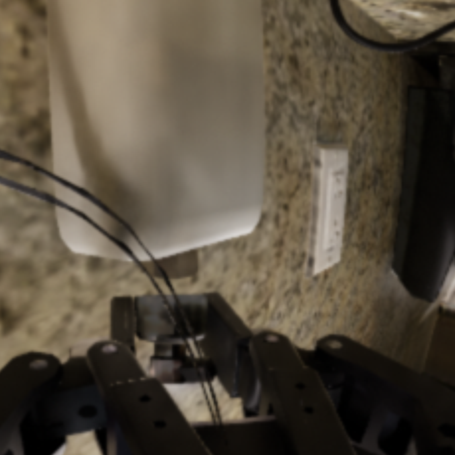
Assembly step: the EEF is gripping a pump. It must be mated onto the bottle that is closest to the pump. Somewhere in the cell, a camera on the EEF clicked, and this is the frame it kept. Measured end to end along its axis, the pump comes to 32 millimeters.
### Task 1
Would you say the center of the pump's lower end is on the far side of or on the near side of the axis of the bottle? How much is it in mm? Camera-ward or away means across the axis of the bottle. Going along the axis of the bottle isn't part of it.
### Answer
Hard to tell from this view: probably between 3.0 mm to the near side and 7.0 mm to the far side. I'd look again from closer, or from another side.
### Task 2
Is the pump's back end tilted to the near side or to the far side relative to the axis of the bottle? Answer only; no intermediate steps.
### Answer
near side
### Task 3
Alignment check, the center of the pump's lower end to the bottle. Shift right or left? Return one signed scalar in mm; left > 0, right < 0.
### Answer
+0.3
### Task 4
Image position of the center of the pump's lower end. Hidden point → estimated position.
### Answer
(170, 293)
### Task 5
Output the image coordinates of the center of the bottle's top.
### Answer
(169, 270)
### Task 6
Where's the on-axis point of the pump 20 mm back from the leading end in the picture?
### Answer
(170, 351)
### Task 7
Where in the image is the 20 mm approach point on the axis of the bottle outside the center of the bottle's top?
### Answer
(168, 324)
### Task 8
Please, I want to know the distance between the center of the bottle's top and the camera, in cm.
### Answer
16.0 cm
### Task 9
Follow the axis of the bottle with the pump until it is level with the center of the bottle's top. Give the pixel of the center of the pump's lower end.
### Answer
(170, 270)
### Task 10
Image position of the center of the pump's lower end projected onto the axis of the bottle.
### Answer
(169, 293)
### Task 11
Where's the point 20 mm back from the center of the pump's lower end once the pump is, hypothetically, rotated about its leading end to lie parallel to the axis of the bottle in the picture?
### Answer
(169, 345)
